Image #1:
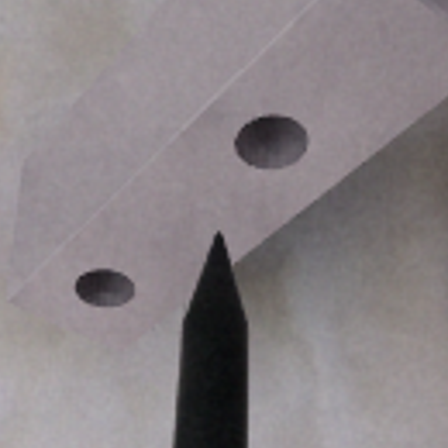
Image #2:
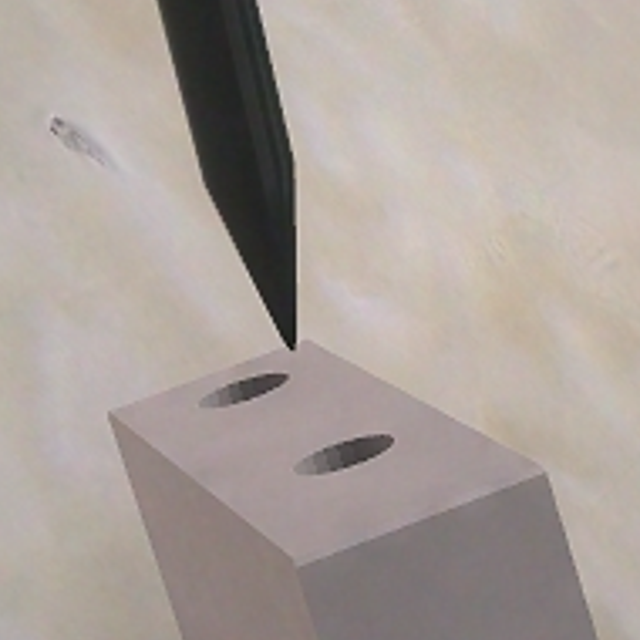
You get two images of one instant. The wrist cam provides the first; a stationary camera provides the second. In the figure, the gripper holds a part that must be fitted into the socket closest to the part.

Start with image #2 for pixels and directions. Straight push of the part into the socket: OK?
Not yet. Tilt the part's rear end 4° to the left, pivoting on its leading end. Shift the part 1 mm to the right and 9 mm toward the viewer. Then guide it straight in.
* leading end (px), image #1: (219,231)
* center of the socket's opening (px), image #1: (271,143)
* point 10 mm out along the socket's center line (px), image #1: (272,205)
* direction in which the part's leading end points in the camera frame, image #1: [0.06, -0.85, 0.53]
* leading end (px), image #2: (293,351)
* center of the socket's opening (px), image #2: (343,455)
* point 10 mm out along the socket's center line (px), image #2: (307,344)
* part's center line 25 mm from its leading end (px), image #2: (224,71)
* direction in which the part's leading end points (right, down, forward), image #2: [0.22, 0.94, 0.24]
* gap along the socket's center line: 8 mm
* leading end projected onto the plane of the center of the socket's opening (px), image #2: (320,435)
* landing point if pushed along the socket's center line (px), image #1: (219,184)
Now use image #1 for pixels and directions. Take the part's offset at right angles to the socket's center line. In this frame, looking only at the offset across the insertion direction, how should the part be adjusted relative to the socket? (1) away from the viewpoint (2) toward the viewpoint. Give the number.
2
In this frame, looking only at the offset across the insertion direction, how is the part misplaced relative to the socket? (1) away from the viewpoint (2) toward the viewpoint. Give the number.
1
